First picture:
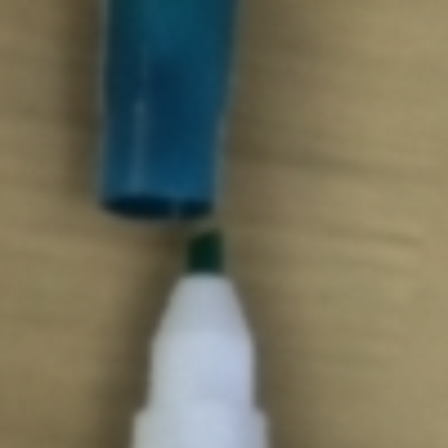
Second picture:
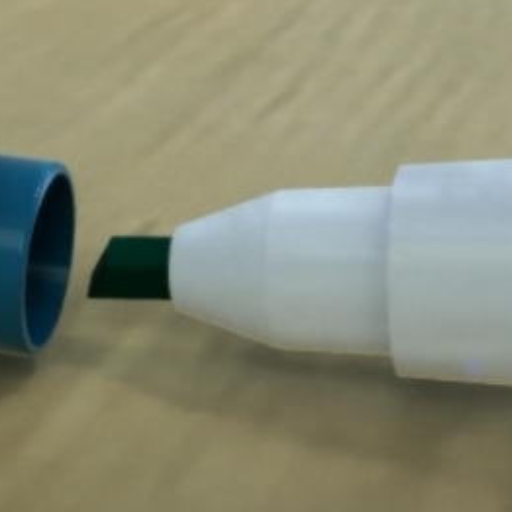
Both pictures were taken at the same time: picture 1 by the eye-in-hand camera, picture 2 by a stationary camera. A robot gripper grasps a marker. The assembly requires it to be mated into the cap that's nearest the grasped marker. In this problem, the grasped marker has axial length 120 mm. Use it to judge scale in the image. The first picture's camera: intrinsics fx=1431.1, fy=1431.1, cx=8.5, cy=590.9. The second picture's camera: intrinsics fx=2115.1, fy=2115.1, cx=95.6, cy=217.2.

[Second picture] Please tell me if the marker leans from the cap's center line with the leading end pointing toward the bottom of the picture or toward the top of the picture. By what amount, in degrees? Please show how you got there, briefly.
Leading end at (85, 274)
30 mm back along its center line: (476, 278)
If it were straight, that would be at (473, 330)
The difference has a component of 51.2 px toward the top of the picture
At about 13.49 px/mm, that's 51.2 / 13.49 = 3.8 mm
Its rear end leans asin(3.8 / 30) = 7° that way, so its leading end points toward the bottom of the picture
Answer: 7 degrees down

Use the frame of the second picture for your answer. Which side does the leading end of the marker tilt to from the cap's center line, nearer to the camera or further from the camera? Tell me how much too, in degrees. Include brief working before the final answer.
If it were straight, the marker would be seen about 77° from end-on
It's seen about 74° from end-on
Its rear end leans 77 - 74 = 3° nearer to the camera, so its leading end points further from the camera
Answer: 3 degrees further

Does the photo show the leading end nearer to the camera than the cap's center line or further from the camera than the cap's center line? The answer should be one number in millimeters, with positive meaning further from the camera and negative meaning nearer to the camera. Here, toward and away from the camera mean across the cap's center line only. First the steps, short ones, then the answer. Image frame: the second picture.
The second picture: leading end at (85, 274), cap at (49, 260)
The first picture: leading end at (208, 226), cap at (156, 208)
Let g be the gap along the axis, d the offset away from the second picture's camera, and s the offset downward in the second picture
s ≈ 0.7 mm
In the second picture it looks 2.9 mm out along the axis: 0.97 g + 0.25 d = 2.9
In the first picture it looks 6.6 mm across the axis (right is positive): 0.86 d - 0.5 s = 6.6
Solving: g = 0.9 mm, d = 8.1 mm
Answer: 8.1
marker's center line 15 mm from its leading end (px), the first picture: (205, 344)
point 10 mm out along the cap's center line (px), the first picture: (151, 290)
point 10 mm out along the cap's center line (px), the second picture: (181, 278)
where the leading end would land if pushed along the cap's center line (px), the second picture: (73, 272)
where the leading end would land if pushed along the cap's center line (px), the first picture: (209, 219)

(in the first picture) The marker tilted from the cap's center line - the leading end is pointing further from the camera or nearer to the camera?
further

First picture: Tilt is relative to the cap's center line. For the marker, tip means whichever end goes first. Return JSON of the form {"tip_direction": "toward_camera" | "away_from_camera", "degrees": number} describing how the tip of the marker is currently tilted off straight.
{"tip_direction": "away_from_camera", "degrees": 7}
